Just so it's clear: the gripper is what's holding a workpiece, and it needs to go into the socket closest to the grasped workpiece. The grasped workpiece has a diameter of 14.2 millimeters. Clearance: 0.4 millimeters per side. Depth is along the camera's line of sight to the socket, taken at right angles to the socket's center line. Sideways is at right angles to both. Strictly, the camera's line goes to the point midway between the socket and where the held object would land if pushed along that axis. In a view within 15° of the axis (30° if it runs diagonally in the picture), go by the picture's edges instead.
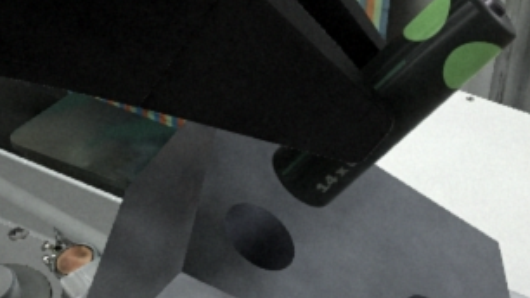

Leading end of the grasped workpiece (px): (300, 179)
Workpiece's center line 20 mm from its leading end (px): (372, 113)
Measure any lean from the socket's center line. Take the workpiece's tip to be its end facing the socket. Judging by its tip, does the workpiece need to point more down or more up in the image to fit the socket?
down
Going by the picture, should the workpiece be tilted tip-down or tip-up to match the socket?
tip-down
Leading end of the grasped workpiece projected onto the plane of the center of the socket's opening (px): (273, 206)
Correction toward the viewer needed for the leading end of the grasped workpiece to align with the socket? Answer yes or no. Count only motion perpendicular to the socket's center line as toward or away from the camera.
Yes
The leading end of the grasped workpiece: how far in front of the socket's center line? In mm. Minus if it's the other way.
-10
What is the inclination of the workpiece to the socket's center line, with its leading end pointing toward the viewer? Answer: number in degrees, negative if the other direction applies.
2
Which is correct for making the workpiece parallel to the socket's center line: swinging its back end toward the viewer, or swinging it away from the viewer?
Toward
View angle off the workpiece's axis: 60°
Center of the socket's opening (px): (260, 236)
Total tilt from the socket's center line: 3°
